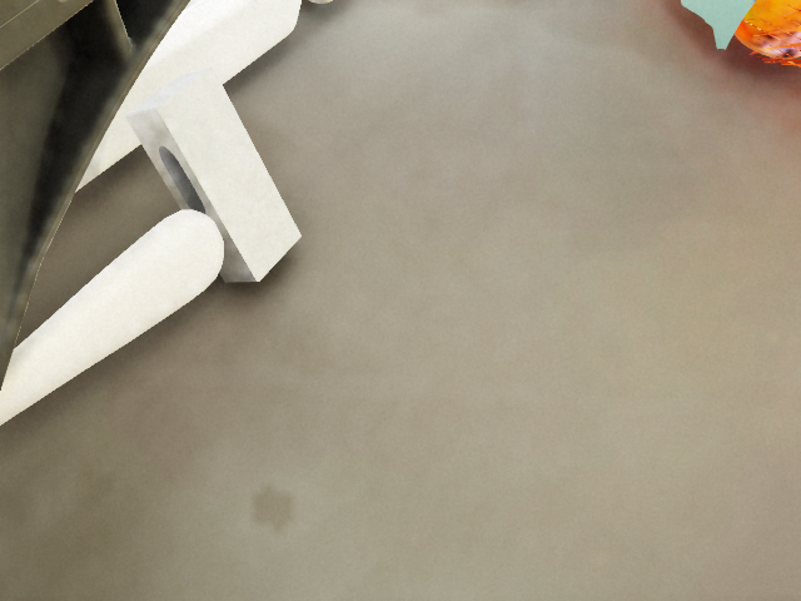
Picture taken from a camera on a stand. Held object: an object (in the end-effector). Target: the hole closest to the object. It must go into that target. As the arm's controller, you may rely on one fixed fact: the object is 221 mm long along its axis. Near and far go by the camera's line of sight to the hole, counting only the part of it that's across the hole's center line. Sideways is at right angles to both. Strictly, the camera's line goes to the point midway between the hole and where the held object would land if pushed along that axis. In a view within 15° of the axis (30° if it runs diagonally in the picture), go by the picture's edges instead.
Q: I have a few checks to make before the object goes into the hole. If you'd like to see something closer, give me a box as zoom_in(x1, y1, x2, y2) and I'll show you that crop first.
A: zoom_in(0, 80, 360, 440)
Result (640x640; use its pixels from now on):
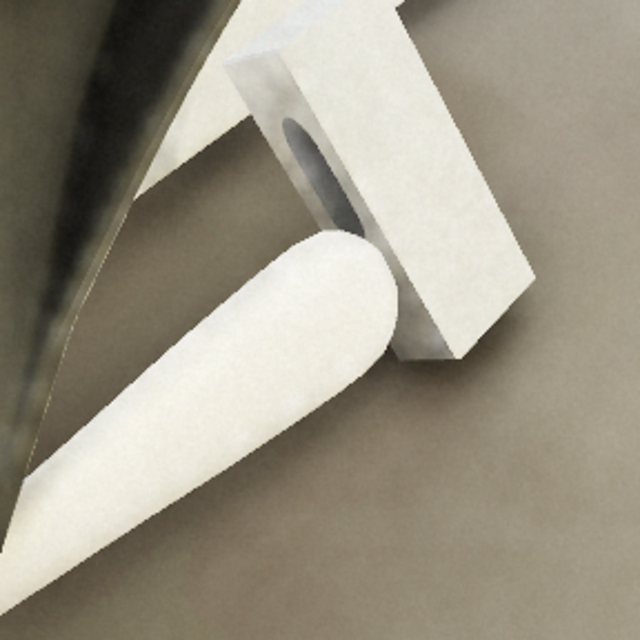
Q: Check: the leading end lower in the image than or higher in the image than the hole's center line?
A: lower
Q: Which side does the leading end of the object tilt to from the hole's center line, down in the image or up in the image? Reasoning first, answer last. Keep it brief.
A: Leading end at (385, 267)
50 mm back along its center line: (128, 466)
If it were straight, that would be at (147, 495)
The difference has a component of 34.5 px up in the image
At about 8.21 px/mm, that's 34.5 / 8.21 = 4.2 mm
Its tail end leans asin(4.2 / 50) = 5° that way, so its leading end points down in the image
So: down
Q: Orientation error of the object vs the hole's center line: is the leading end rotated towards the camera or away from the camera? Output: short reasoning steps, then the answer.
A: If it were straight, the object would be seen about 56° from end-on
It's seen about 54° from end-on
Its tail end leans 56 - 54 = 2° towards the camera, so its leading end points away from the camera
So: away
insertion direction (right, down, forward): [0.46, -0.63, 0.63]
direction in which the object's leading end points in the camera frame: [0.49, -0.55, 0.67]
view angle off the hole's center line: 55 deg
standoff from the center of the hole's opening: 0.7 mm
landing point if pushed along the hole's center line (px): (388, 264)
